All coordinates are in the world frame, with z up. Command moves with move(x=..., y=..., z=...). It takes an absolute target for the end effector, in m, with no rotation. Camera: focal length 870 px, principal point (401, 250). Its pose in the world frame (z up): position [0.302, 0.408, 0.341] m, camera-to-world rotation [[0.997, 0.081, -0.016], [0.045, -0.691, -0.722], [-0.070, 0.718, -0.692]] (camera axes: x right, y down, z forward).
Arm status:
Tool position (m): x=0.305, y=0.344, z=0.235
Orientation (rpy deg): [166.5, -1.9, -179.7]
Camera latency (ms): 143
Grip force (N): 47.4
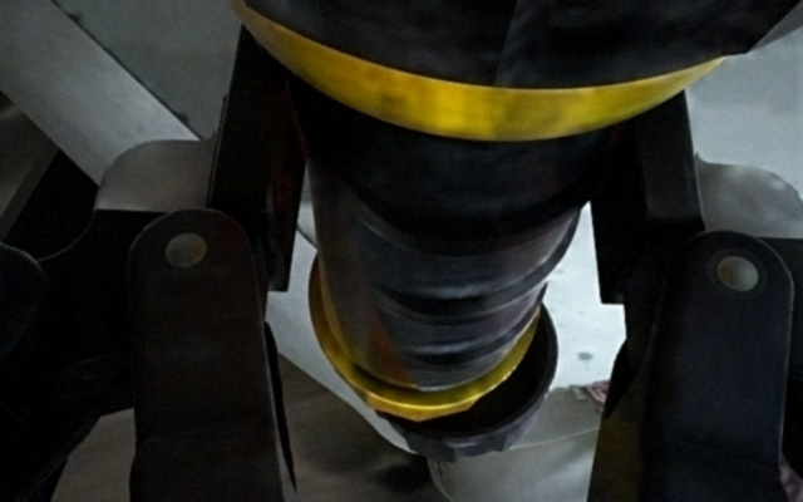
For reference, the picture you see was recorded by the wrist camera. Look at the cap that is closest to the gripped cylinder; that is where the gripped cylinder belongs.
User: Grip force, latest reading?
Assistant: 47.4 N
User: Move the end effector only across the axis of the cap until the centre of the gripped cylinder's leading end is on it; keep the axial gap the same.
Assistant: move(x=0.314, y=0.345, z=0.232)
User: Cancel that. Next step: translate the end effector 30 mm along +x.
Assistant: move(x=0.335, y=0.344, z=0.235)
